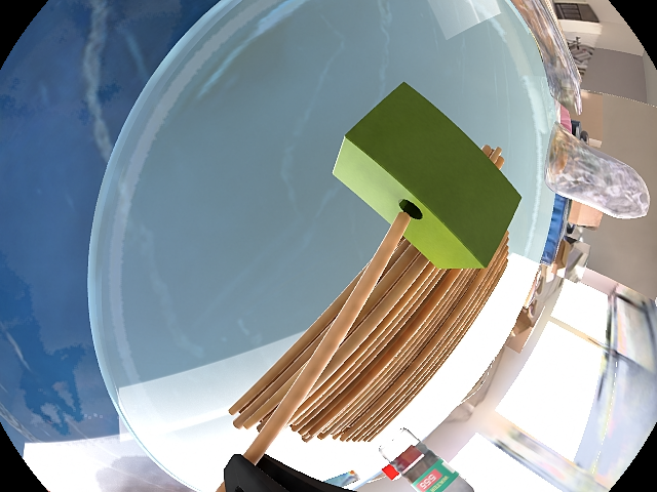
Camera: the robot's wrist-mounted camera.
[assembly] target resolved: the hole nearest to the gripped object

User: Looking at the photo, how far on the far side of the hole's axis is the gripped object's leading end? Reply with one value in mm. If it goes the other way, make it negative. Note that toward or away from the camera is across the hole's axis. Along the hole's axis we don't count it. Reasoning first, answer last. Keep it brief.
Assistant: Leading end at (405, 214), hole at (410, 209)
Gap along the axis ≈ 2.7 mm
Pushed straight in, it lands at (409, 209)
Its miss has a component of 0.3 px to the far side
Scale that way ≈ 1.12 px/mm
Offset = 0.3 / 1.12 = 0.3 mm
Answer: 0.3
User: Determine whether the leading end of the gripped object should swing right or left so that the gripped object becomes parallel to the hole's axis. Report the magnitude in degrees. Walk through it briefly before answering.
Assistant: Leading end at (405, 214)
50 mm back along its center line: (336, 333)
If it were straight, that would be at (318, 320)
The difference has a component of 22.1 px right
At about 2.86 px/mm, that's 22.1 / 2.86 = 7.7 mm
Its tail end leans asin(7.7 / 50) = 9° that way, so its leading end points left
Answer: Right, 9°
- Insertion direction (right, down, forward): [0.64, -0.75, 0.13]
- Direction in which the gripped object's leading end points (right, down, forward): [0.52, -0.85, 0.13]
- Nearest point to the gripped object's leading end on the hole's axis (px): (406, 214)
